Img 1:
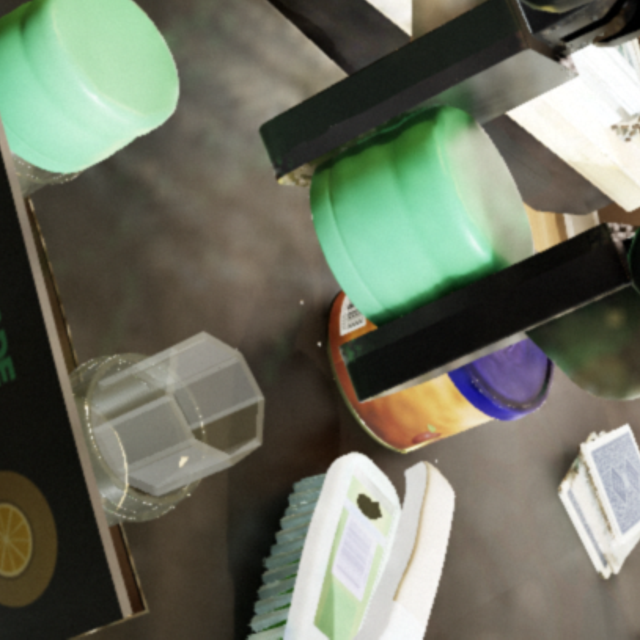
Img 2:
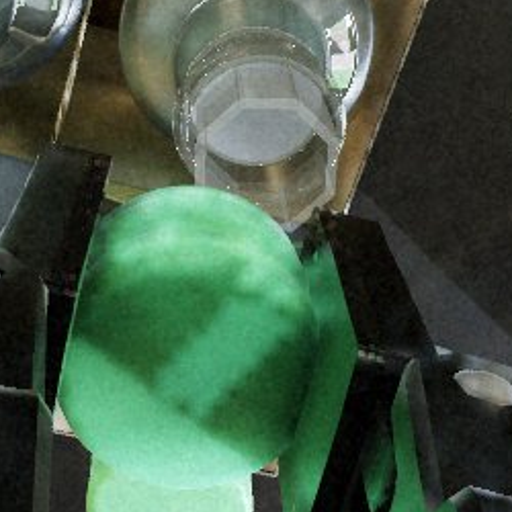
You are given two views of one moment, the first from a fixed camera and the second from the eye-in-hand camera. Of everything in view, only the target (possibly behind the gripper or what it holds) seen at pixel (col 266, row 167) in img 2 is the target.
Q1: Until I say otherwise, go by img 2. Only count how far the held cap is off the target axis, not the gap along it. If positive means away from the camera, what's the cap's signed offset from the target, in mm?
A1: +1.2 mm
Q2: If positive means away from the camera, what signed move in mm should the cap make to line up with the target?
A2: -1.2 mm
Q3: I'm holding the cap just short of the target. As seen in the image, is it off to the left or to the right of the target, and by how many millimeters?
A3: To the left, 10.3 mm
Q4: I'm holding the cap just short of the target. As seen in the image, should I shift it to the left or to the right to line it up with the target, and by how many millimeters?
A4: To the right, 10.3 mm
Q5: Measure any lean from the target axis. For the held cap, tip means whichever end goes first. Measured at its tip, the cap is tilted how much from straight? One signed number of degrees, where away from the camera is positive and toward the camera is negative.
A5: +4°
